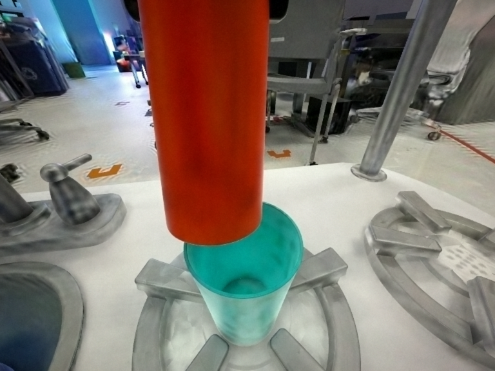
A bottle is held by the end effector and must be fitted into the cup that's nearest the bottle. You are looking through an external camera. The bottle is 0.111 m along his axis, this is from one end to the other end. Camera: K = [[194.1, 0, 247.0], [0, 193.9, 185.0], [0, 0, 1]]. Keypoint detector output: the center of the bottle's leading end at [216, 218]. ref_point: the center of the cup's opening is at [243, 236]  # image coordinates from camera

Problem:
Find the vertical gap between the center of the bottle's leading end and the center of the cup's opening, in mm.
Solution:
10

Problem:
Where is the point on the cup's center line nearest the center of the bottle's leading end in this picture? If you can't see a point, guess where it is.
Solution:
[243, 220]

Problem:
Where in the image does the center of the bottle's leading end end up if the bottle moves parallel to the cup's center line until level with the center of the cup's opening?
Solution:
[218, 234]

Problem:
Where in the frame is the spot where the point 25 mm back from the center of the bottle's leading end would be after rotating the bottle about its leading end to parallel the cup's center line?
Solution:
[208, 162]

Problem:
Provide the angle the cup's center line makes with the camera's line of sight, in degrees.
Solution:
39

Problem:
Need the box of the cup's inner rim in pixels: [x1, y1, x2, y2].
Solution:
[186, 200, 299, 293]

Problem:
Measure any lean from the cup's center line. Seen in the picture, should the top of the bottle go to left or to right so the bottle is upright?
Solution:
left

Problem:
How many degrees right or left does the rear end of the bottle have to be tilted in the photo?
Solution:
3° left.

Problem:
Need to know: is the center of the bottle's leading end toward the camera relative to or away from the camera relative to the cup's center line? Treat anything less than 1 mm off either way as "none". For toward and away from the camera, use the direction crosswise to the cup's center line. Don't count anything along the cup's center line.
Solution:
Away

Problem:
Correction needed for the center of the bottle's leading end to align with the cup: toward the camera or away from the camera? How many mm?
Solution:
2 mm toward

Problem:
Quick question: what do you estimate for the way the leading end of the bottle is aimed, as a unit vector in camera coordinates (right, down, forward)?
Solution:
[-0.02, 0.93, 0.36]

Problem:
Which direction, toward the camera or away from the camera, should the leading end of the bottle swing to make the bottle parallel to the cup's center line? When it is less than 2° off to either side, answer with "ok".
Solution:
Away

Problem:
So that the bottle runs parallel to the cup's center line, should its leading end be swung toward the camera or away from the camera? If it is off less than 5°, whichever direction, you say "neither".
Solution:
Away

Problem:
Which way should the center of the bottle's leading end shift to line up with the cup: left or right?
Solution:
Right

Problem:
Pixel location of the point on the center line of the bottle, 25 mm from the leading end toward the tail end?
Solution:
[212, 155]
